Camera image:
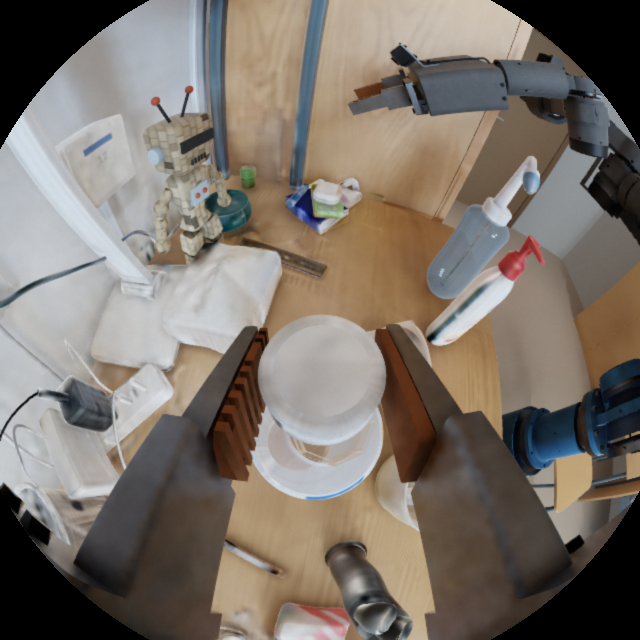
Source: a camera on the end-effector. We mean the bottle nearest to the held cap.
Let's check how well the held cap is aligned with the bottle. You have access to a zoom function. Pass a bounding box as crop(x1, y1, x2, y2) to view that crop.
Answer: crop(240, 290, 470, 520)
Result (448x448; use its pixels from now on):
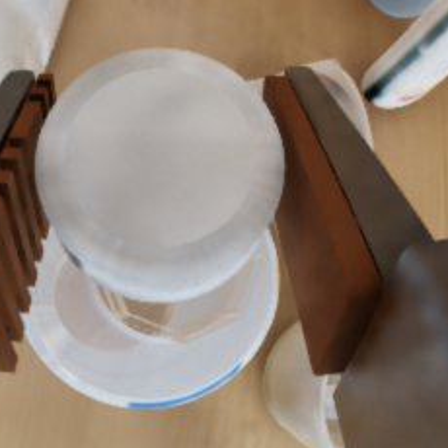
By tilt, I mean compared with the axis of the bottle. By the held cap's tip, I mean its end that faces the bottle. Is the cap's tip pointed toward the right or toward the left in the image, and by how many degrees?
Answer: Toward the right, 8°
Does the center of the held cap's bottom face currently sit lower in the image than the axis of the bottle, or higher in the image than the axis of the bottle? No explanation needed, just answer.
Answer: higher
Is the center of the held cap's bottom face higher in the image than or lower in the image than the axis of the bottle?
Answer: higher
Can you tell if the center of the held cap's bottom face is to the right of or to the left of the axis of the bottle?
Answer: left
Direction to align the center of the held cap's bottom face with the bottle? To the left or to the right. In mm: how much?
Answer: 3.9 mm right
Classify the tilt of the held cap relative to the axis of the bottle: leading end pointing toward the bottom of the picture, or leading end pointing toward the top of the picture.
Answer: down
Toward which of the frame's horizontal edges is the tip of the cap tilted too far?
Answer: Toward the bottom edge
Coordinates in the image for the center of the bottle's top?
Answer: [182, 259]
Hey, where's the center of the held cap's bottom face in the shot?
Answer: [159, 193]
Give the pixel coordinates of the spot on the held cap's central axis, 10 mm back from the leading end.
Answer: [159, 171]
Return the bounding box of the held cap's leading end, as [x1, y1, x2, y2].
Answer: [51, 96, 267, 302]
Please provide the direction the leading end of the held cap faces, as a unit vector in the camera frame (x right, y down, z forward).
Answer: [0.00, 0.52, 0.86]
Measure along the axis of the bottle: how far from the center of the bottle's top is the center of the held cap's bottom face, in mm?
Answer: Unclear when looking along the axis: about 0 to 6 mm. A side view would settle it.
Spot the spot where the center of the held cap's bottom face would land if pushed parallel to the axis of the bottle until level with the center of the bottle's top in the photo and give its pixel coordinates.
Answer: [155, 199]
